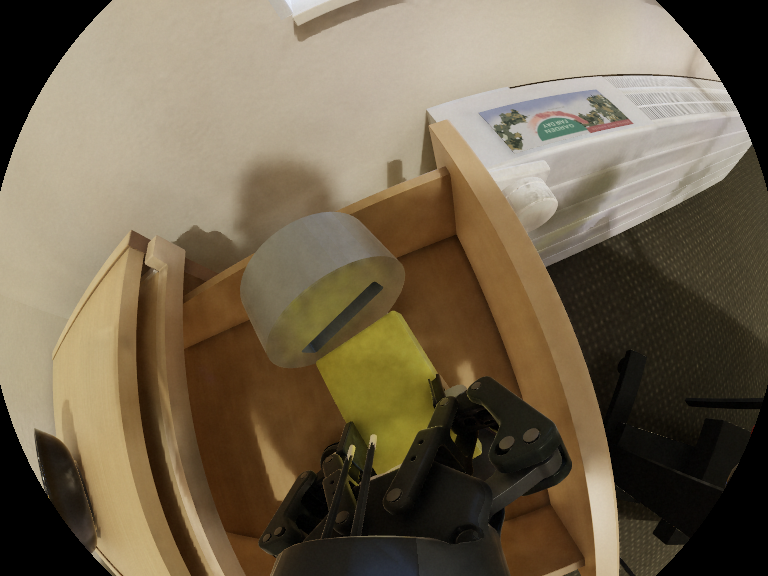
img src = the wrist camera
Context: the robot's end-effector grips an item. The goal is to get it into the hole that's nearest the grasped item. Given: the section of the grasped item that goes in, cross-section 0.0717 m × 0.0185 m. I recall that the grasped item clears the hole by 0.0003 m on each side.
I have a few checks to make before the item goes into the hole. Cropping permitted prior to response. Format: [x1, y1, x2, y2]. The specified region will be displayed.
[230, 230, 460, 460]
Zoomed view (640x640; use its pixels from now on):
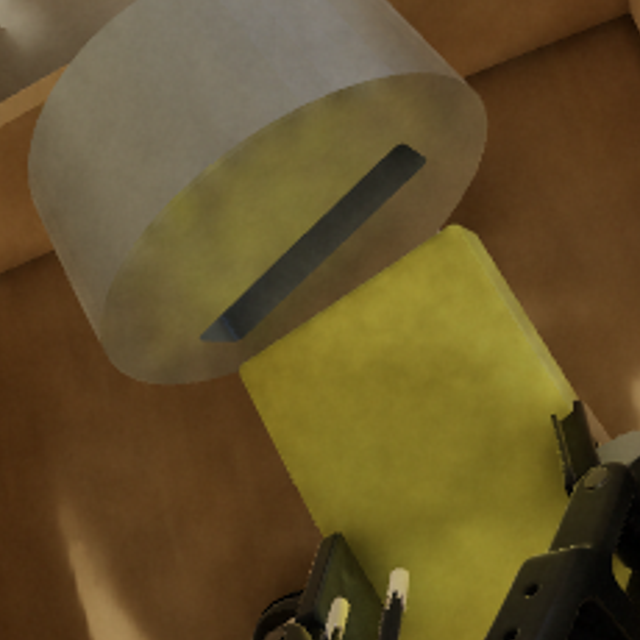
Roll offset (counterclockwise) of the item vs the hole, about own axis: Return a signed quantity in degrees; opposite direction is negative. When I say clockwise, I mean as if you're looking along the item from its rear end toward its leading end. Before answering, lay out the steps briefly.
Across its leading end, its midline runs from (251, 366) to (463, 224)
Matched to the hole, that would run from (252, 366) to (463, 224)
So it's rolled about 1° clockwise
Final answer: -1
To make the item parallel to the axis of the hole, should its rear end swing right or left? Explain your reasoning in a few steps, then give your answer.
Leading end at (351, 300)
50 mm back along its center line: (448, 468)
If it were straight, that would be at (470, 453)
The difference has a component of 26.7 px left
At about 4.08 px/mm, that's 26.7 / 4.08 = 6.5 mm
Its rear end leans asin(6.5 / 50) = 7° that way, so its leading end points right
Final answer: right
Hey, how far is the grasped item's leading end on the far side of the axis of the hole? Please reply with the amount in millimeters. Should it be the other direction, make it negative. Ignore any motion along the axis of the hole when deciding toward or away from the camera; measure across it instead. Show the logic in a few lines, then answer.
Leading end at (351, 300), hole at (311, 251)
Gap along the axis ≈ 11.5 mm
Pushed straight in, it lands at (327, 266)
Its miss has a component of 22.3 px away from the camera
Scale that way ≈ 1.55 px/mm
Offset = 22.3 / 1.55 = 14.4 mm
Final answer: +14.4
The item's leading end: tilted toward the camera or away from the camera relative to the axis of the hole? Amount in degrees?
toward, 5°
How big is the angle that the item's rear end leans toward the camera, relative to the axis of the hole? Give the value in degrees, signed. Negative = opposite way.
-5
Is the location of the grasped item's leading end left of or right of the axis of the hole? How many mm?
right, 1.0 mm
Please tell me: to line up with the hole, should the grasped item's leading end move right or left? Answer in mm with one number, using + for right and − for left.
-1.0
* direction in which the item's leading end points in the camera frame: [-0.50, -0.79, 0.35]
